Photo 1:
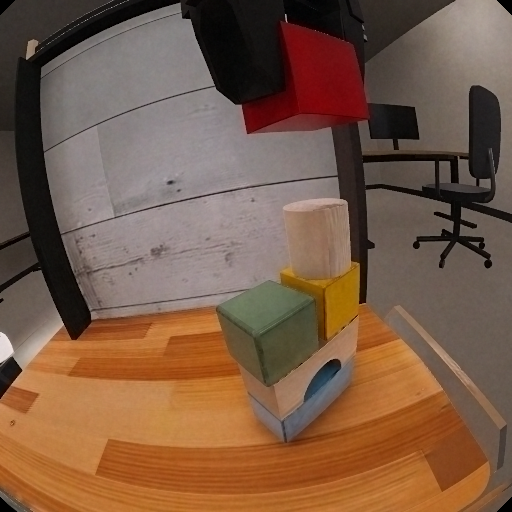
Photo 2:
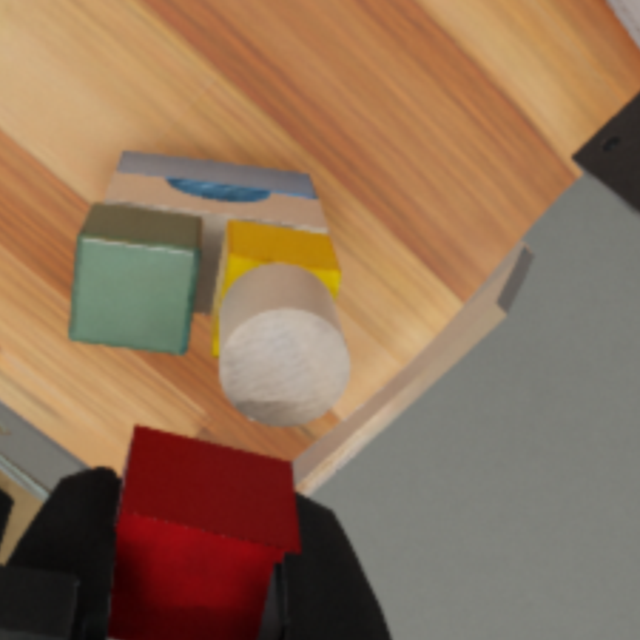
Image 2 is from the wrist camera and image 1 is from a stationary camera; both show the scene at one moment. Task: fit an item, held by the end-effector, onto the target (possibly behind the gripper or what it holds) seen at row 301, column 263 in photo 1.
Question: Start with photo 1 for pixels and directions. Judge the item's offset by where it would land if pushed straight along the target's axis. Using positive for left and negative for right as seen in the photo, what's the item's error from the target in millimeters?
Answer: -24.3 mm
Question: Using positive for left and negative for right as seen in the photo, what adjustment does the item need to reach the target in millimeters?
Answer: +24.3 mm
